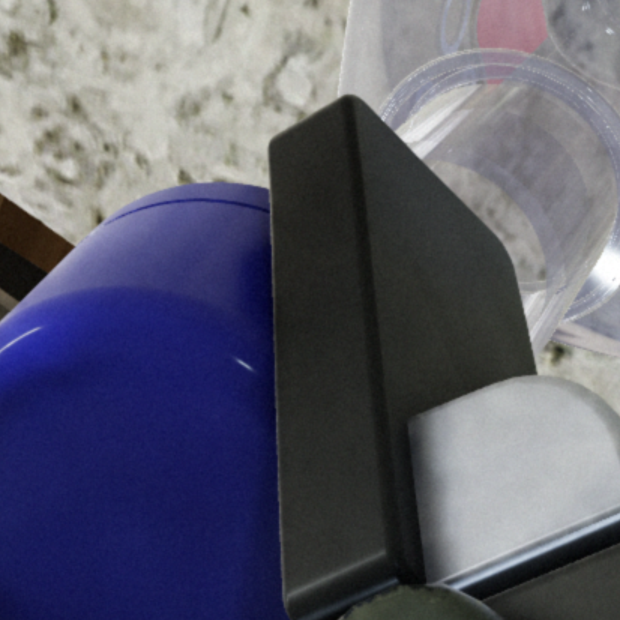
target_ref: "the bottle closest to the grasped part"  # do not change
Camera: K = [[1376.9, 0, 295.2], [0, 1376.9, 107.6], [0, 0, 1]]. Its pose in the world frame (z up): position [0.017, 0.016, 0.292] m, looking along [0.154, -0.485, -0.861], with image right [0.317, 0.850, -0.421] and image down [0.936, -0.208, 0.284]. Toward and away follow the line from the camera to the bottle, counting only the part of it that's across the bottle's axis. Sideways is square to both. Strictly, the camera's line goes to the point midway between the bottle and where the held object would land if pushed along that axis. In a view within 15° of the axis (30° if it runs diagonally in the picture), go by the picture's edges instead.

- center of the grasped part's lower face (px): (238, 373)
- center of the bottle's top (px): (436, 266)
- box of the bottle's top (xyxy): [317, 141, 566, 384]
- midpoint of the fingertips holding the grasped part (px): (203, 298)
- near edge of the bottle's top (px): (519, 180)
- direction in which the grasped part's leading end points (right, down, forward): [0.25, -0.28, 0.93]
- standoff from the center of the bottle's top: 32.6 mm
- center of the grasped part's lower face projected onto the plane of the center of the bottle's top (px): (392, 221)
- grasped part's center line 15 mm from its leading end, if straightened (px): (136, 473)
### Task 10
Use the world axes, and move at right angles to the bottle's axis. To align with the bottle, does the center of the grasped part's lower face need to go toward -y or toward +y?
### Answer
+y
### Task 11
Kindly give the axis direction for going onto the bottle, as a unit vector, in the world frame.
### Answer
[0.00, 0.00, -1.00]
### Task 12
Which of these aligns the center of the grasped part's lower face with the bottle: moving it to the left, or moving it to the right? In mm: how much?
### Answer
6.0 mm right
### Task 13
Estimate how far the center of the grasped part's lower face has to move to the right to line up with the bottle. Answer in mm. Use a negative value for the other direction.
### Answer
6.0
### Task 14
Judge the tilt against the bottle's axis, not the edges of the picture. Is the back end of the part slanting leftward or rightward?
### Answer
It slants rightward.
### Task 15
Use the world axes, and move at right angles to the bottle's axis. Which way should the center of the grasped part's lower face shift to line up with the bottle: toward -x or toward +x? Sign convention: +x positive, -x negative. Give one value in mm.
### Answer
5.2
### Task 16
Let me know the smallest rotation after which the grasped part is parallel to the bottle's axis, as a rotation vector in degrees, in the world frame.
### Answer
[10, -2, 0]
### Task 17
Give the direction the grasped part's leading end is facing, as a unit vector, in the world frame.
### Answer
[-0.04, -0.18, -0.98]
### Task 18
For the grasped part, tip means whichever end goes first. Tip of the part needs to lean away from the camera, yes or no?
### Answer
No
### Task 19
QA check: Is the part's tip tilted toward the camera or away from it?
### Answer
The tip is tilted 8° away from the camera.
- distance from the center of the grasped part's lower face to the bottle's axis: 6.0 mm
